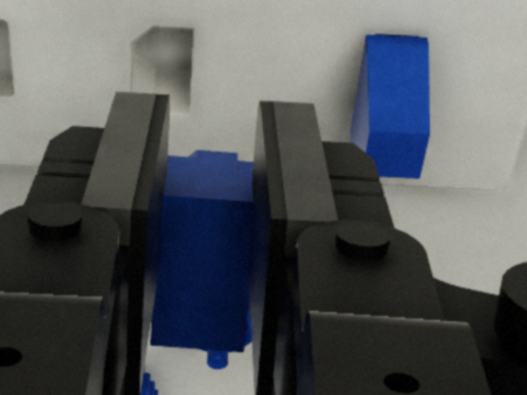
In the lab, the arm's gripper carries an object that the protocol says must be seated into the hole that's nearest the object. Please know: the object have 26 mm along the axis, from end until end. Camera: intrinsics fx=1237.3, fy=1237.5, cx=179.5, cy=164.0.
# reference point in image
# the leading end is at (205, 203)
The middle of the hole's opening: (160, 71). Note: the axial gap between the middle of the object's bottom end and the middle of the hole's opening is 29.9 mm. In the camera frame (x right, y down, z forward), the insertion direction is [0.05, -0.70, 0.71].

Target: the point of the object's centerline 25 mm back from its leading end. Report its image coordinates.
(202, 272)
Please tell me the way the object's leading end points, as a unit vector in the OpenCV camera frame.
[0.04, -0.32, 0.95]
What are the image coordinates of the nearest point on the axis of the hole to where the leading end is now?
(149, 203)
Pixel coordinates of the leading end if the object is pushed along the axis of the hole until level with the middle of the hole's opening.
(211, 72)
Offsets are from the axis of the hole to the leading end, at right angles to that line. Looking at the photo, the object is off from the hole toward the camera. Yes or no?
Yes
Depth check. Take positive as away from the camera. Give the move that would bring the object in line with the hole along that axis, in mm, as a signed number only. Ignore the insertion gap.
+0.6
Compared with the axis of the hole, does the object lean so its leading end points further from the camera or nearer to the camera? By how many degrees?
further, 26°
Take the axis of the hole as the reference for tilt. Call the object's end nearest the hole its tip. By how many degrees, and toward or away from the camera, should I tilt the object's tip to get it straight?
26 degrees, toward the camera.
